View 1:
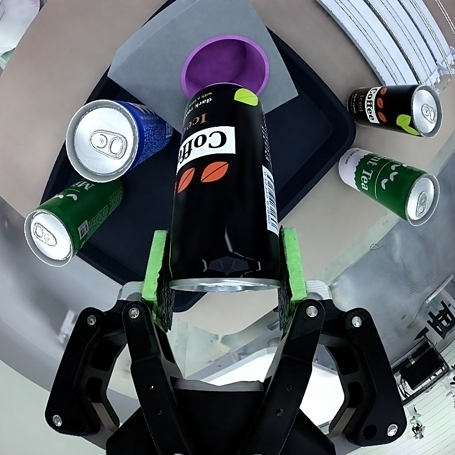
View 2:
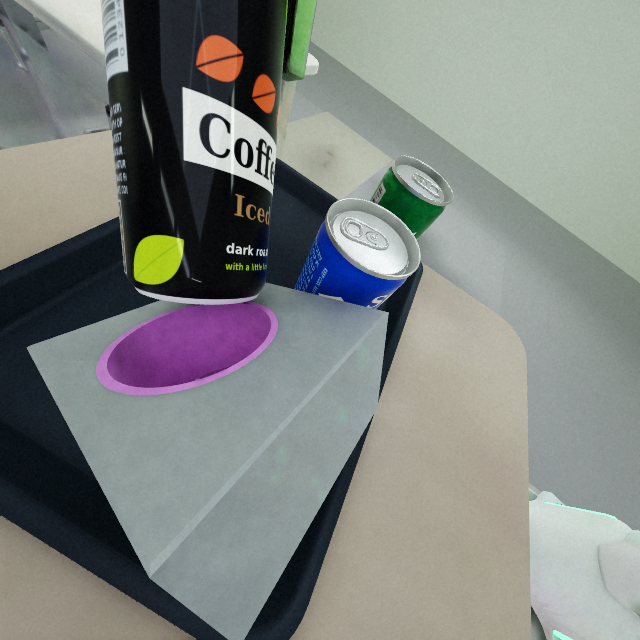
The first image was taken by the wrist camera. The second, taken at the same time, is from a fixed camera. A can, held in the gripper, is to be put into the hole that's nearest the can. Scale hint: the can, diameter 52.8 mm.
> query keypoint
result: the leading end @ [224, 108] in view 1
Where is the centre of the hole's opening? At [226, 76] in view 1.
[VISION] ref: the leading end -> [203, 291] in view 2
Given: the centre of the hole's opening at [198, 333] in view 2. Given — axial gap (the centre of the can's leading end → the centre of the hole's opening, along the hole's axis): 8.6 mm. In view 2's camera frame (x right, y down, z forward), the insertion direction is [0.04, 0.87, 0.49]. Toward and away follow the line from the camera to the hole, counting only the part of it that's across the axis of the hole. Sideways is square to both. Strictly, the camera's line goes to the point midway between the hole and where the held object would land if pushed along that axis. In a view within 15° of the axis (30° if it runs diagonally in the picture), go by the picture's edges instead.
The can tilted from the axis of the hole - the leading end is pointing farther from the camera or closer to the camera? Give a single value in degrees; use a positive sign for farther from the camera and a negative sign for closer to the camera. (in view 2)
-6
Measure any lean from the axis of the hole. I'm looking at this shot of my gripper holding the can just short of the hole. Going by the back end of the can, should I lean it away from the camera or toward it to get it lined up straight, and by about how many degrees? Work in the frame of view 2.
Toward the camera, 6°
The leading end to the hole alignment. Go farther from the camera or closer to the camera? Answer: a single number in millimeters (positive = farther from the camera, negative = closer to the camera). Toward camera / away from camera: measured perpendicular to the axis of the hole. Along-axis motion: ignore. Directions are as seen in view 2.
-20
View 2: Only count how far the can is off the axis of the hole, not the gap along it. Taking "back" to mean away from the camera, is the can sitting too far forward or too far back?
too far back
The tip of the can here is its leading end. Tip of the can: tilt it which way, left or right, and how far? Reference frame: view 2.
16° to the right
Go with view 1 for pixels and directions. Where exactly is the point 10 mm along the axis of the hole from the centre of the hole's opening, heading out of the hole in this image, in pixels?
[231, 82]
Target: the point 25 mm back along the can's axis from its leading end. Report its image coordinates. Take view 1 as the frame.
[224, 134]
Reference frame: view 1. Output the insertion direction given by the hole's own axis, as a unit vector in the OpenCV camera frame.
[-0.27, -0.86, 0.44]
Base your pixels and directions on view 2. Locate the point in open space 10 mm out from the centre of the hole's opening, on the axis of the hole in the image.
[189, 310]
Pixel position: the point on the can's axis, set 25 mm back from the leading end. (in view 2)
[203, 232]
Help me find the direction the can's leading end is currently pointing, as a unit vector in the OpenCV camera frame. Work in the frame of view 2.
[-0.14, 0.95, 0.28]
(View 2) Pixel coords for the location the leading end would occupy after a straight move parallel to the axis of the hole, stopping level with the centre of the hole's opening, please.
[208, 309]
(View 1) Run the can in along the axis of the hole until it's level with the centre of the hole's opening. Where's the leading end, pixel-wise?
[221, 102]
